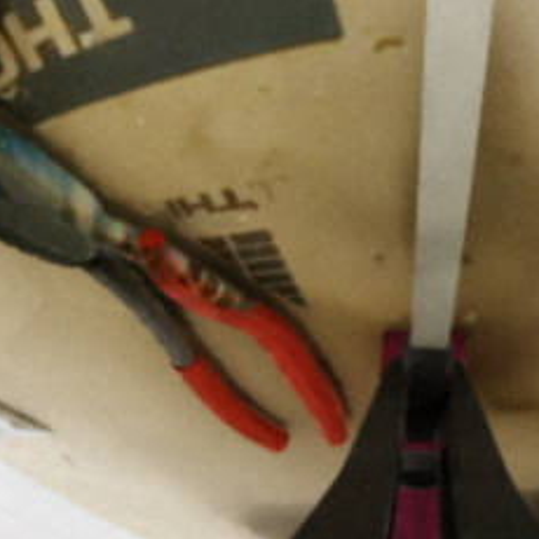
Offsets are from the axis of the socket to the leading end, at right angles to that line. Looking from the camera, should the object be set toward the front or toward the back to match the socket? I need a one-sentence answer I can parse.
It should be set toward the front.
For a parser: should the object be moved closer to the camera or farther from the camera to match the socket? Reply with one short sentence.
It should be moved closer to the camera.
